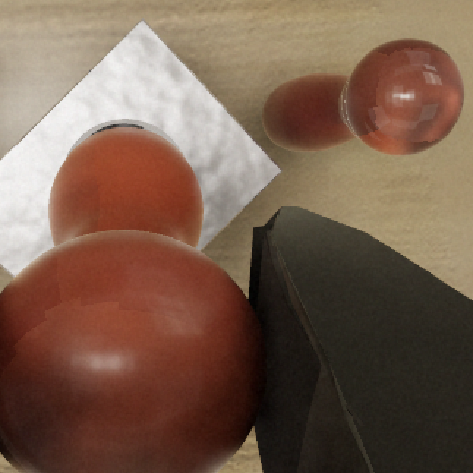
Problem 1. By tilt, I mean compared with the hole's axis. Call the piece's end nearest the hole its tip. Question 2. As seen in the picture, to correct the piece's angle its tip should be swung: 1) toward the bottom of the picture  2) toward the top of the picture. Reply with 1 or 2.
1
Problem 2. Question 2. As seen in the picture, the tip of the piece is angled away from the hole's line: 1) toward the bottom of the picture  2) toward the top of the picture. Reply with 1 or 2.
2
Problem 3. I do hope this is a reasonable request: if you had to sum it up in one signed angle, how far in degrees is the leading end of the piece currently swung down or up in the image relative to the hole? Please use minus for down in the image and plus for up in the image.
+17.0°
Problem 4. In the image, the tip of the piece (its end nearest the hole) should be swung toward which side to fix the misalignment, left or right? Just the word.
left
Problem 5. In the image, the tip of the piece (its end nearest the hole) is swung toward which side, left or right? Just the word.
right
